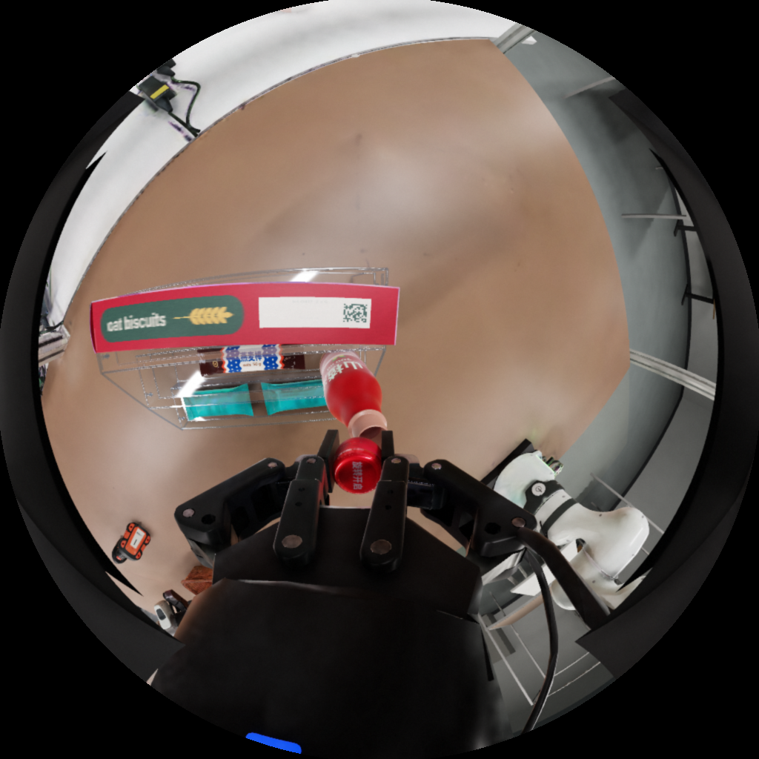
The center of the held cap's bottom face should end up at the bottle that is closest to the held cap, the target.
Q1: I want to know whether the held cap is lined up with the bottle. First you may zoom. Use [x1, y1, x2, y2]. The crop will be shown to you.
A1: [300, 390, 430, 520]
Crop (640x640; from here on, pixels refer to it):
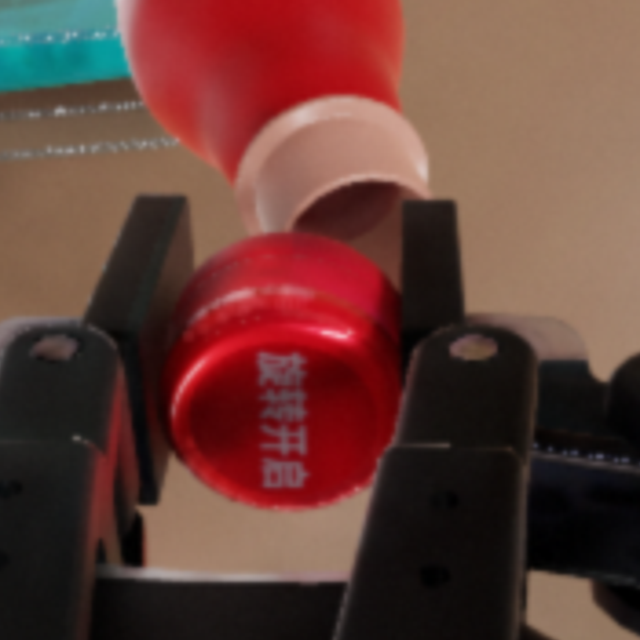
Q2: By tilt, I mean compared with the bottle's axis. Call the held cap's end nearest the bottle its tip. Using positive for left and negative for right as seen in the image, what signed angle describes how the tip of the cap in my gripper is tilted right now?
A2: -11°
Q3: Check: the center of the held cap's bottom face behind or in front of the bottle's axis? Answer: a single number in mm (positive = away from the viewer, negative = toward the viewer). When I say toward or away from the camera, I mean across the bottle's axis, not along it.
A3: -6
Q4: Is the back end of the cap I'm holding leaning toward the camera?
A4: Yes.
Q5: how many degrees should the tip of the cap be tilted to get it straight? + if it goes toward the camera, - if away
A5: +11°
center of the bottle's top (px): [362, 249]
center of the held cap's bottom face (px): [291, 333]
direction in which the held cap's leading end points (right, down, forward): [-0.02, -0.23, 0.97]
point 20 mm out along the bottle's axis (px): [402, 336]
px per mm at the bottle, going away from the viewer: 6.0
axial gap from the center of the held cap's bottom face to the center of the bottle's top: 19 mm
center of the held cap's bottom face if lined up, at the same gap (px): [400, 332]
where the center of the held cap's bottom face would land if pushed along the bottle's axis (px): [263, 248]
